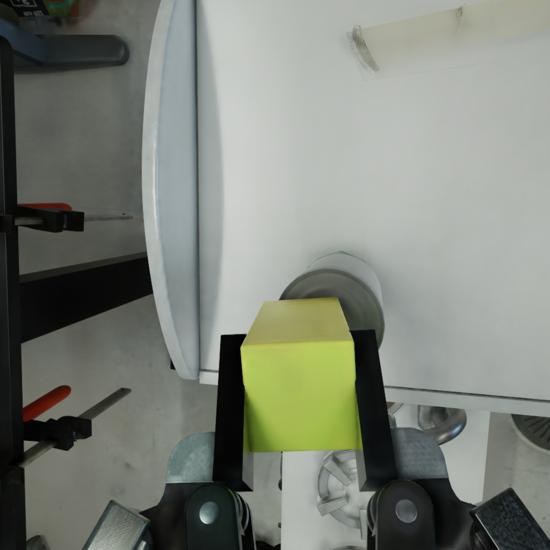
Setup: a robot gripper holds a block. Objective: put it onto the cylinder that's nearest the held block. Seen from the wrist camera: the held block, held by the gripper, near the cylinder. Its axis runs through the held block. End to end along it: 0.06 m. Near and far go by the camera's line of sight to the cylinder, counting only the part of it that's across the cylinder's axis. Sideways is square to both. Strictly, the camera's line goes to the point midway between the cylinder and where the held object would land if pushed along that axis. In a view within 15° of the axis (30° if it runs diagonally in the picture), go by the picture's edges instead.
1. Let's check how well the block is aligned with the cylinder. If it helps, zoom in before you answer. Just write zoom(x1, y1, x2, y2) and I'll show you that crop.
zoom(200, 190, 450, 440)
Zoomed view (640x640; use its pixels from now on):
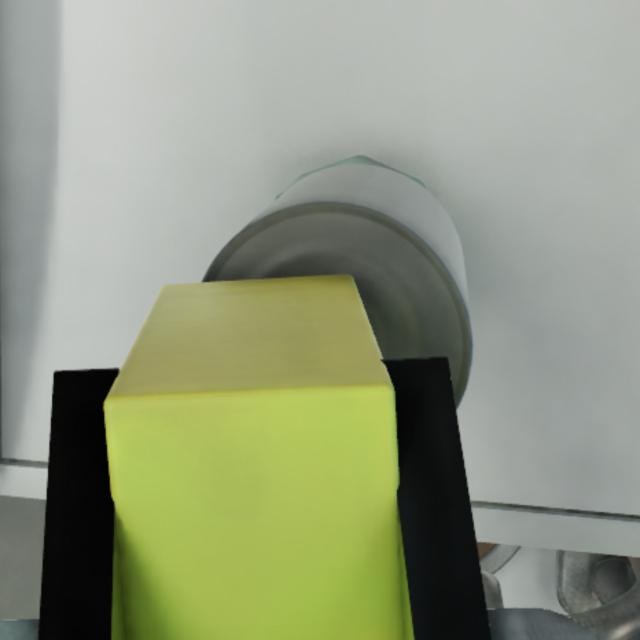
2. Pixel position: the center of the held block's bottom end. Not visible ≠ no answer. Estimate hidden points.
(262, 372)
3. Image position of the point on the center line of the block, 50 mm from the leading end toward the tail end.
(257, 495)
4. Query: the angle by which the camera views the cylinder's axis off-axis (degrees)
16°
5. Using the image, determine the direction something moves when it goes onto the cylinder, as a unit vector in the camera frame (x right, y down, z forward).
[0.21, -0.14, 0.97]
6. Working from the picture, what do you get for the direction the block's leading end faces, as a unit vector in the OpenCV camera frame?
[0.07, -0.13, 0.99]
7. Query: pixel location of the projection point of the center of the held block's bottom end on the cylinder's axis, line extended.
(322, 354)
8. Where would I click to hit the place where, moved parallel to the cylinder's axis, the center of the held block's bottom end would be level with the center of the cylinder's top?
(267, 364)
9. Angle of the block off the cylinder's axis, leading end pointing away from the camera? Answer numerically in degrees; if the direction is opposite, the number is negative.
4
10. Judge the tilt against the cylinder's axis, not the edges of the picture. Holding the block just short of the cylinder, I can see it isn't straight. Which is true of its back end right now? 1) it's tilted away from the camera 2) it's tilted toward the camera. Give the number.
2
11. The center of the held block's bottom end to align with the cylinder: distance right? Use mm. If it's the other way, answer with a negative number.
7
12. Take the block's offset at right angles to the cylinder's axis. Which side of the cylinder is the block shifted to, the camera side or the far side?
The far side, 7 mm.
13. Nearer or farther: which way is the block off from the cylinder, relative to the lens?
Farther
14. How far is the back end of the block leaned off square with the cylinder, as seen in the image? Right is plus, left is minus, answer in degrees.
7°
